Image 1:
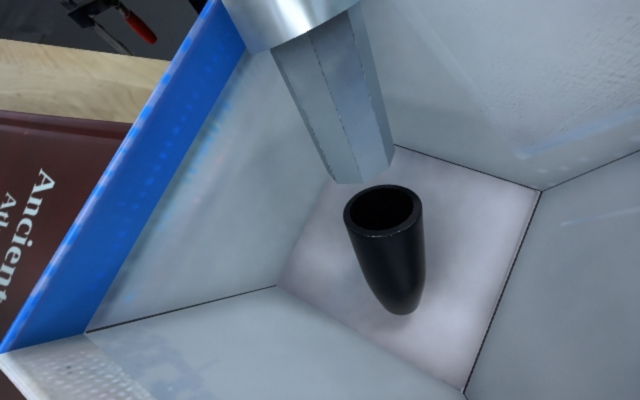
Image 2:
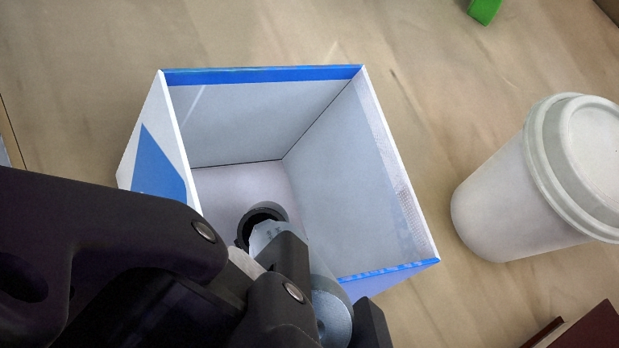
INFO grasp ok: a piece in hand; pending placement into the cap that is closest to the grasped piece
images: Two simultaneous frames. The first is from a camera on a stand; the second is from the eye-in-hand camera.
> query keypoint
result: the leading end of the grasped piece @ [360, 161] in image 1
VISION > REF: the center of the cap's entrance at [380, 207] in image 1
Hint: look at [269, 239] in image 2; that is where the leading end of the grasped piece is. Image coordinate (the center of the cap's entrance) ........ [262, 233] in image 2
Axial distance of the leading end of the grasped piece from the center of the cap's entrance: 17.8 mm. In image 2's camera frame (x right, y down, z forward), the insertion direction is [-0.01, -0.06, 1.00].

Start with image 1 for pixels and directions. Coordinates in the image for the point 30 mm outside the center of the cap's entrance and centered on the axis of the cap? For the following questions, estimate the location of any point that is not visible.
[358, 104]
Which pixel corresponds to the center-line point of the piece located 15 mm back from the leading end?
[338, 102]
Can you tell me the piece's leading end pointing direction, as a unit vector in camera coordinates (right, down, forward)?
[0.38, 0.69, 0.62]
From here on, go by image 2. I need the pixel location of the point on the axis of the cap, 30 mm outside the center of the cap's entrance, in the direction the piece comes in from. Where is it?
[258, 245]
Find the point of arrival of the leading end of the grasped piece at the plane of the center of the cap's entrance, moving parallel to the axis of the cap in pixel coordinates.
[271, 232]
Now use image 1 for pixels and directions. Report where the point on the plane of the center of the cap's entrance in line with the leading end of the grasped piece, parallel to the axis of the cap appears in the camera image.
[373, 215]
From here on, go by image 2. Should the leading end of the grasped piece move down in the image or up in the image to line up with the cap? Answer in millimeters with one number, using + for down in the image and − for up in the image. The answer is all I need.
0.5
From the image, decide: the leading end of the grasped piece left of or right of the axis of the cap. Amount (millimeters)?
3.7 mm right
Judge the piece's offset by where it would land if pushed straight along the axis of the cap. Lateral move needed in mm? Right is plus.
-3.7 mm
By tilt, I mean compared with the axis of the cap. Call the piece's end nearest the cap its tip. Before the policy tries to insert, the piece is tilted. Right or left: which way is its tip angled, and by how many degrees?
Left, 7 degrees
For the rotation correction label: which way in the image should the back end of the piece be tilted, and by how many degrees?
Left, 7°
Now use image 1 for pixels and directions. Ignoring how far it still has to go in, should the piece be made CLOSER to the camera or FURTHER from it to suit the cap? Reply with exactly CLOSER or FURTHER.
FURTHER
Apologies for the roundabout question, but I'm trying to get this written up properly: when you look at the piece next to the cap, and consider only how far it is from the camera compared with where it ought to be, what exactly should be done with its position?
Move it farther from the camera
